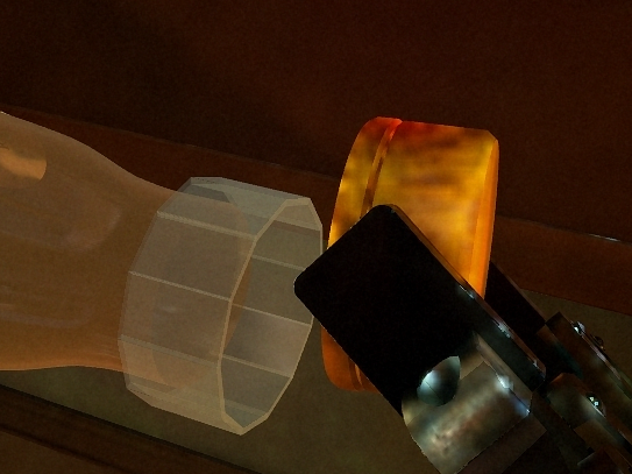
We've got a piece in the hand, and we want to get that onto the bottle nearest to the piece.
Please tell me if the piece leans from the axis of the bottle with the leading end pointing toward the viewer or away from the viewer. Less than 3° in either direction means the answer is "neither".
toward
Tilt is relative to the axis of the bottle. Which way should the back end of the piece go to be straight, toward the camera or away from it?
Toward the camera, by 5.3°.
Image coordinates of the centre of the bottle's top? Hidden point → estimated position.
[277, 314]
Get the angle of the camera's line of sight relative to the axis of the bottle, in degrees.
69.3°
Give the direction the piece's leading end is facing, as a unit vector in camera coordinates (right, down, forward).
[-0.97, -0.13, 0.22]
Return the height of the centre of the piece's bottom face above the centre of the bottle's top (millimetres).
12 mm
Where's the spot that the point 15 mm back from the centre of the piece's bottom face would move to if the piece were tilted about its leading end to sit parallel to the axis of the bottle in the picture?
[432, 270]
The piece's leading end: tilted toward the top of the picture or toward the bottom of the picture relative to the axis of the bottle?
down
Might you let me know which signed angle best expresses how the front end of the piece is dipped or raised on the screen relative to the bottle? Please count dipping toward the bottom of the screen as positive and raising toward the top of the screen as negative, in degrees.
+6.2°
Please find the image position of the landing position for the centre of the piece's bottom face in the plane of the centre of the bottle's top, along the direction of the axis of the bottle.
[299, 237]
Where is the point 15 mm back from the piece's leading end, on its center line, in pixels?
[434, 262]
